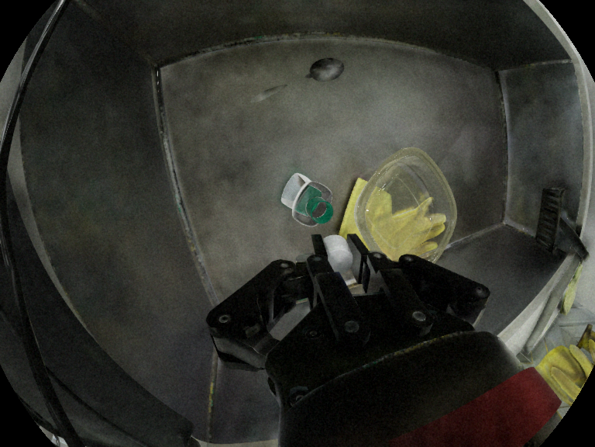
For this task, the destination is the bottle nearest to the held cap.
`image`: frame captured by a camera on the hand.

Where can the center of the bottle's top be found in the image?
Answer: (322, 212)
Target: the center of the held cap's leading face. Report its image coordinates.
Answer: (332, 247)
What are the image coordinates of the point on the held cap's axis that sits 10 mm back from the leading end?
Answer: (335, 255)
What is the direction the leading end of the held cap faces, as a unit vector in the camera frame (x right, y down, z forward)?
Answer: [-0.06, -0.47, 0.88]
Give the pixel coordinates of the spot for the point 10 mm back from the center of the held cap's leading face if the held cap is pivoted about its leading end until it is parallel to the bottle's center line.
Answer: (337, 253)
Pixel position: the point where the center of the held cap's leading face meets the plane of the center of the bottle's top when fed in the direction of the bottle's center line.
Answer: (320, 233)
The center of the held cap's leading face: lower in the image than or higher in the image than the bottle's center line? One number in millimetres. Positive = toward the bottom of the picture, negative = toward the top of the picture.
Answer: 19.3
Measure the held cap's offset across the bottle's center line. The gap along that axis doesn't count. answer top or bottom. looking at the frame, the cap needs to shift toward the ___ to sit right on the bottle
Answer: top
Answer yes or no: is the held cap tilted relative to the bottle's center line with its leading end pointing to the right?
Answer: Yes
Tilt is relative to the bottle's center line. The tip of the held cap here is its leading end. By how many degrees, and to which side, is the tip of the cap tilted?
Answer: 8° to the right
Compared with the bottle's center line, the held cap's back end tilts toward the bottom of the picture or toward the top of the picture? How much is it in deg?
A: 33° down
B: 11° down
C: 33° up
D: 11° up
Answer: B
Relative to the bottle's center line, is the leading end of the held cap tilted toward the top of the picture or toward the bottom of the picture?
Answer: Up
